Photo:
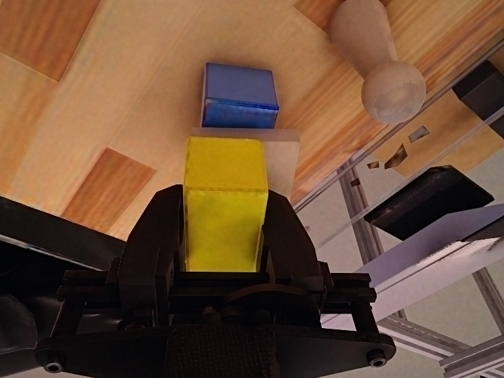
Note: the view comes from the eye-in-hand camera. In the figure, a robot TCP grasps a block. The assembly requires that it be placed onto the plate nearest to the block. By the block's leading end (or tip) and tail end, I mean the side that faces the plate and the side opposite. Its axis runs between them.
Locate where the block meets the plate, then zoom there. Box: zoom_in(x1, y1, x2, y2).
zoom_in(70, 60, 320, 310)
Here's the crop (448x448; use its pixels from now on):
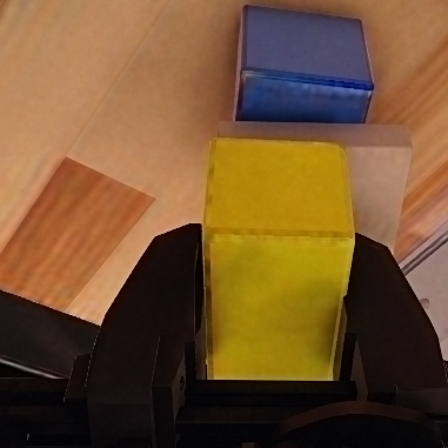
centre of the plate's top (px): (310,220)
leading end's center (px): (273,240)
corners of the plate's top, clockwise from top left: (214,143), (415,147), (388,283), (221,282)
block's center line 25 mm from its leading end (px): (272,324)
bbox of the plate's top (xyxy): [214, 143, 415, 283]
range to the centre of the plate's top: 17.8 cm
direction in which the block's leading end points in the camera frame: [-0.05, -0.70, 0.71]
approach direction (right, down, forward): [-0.06, -0.71, 0.70]
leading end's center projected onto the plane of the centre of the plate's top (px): (272,225)
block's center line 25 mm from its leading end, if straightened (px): (274,325)
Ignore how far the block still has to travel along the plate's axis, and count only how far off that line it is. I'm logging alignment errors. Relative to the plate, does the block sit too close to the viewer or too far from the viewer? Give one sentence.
It sits too far from the viewer.
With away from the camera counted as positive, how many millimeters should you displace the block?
-1.4 mm
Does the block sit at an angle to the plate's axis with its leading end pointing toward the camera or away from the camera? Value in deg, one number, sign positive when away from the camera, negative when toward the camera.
1
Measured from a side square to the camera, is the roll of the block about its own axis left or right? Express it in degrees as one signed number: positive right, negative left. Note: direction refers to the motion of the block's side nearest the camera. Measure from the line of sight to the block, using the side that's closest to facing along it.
2
